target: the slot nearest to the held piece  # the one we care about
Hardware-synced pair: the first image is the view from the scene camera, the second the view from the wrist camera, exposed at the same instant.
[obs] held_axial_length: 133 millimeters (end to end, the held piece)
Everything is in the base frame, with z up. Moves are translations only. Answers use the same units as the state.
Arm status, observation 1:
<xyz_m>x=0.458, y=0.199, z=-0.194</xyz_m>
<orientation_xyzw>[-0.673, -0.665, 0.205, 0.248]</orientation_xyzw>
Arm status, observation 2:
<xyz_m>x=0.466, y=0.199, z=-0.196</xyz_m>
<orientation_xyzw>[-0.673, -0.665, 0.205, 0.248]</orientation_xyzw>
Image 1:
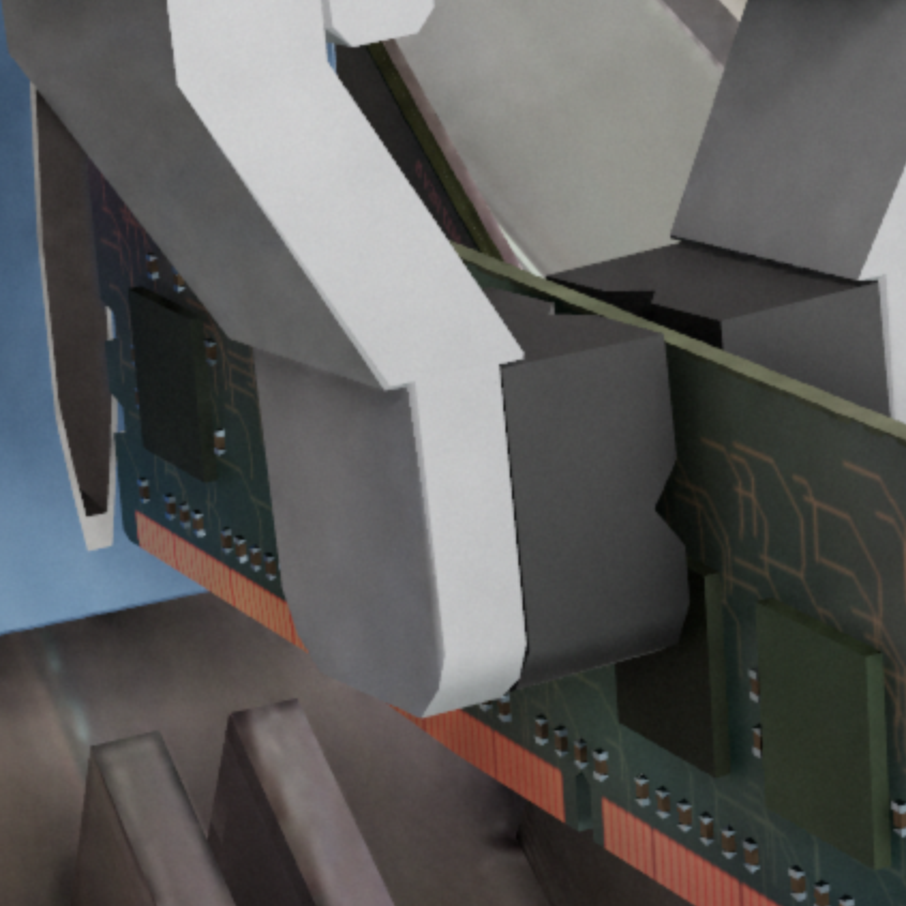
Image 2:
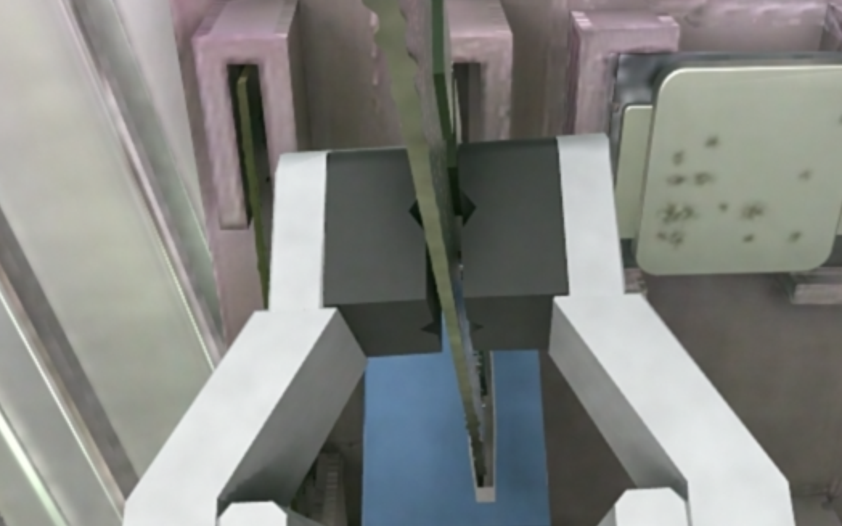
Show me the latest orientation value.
[-0.673, -0.665, 0.205, 0.248]
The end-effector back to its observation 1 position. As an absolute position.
x=0.458, y=0.199, z=-0.194
